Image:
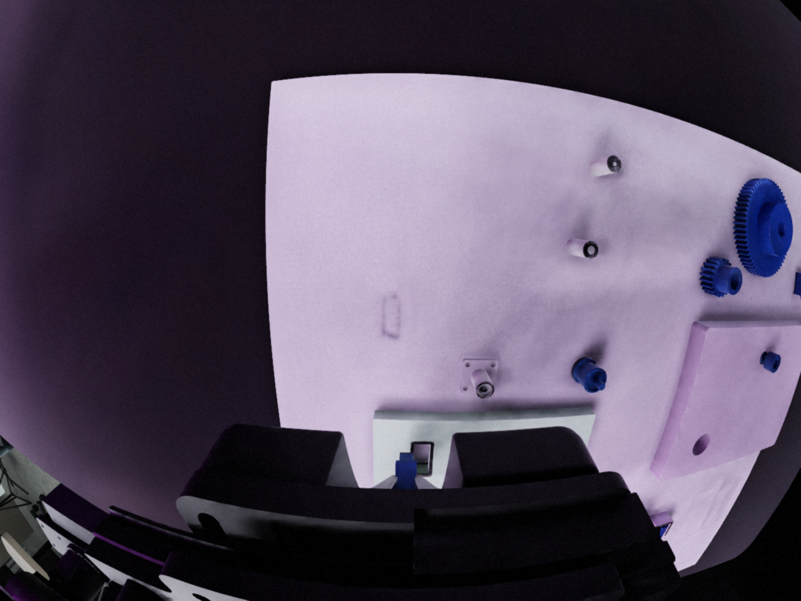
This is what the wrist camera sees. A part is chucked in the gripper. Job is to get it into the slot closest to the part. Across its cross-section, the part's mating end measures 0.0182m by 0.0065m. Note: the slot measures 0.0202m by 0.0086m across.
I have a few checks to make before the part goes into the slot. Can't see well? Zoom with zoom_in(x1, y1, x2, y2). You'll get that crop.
zoom_in(350, 400, 450, 500)
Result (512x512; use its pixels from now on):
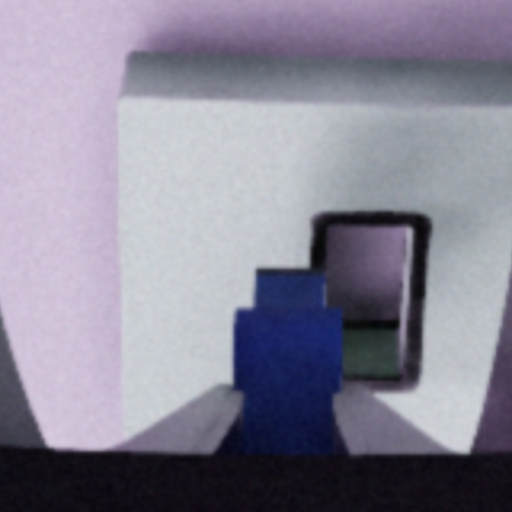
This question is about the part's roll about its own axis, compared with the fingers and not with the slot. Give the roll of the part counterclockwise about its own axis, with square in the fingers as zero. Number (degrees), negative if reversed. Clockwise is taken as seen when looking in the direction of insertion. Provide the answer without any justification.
+0.6
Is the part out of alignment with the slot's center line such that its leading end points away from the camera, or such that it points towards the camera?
away
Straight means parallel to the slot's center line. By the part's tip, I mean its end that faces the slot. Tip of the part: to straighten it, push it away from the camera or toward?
Toward
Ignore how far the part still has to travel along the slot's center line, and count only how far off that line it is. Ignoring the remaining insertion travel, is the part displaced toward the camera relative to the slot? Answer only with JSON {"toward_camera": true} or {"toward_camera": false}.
{"toward_camera": true}
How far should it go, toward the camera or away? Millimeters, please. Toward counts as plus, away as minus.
-2.7 mm
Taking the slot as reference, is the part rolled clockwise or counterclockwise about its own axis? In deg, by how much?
2.3 degrees counterclockwise
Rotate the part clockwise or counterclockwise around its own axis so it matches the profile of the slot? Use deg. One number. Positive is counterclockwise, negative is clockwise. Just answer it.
-2.3
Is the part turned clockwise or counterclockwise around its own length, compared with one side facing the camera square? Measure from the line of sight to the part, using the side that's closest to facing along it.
counterclockwise
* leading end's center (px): (291, 345)
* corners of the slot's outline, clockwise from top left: (326, 224), (415, 225), (403, 381), (319, 380)
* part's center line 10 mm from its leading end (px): (289, 408)
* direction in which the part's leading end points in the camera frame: [0.03, -0.16, 0.99]
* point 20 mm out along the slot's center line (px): (371, 435)
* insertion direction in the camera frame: [0.03, -0.22, 0.98]
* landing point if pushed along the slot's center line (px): (292, 285)
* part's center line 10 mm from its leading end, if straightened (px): (290, 413)
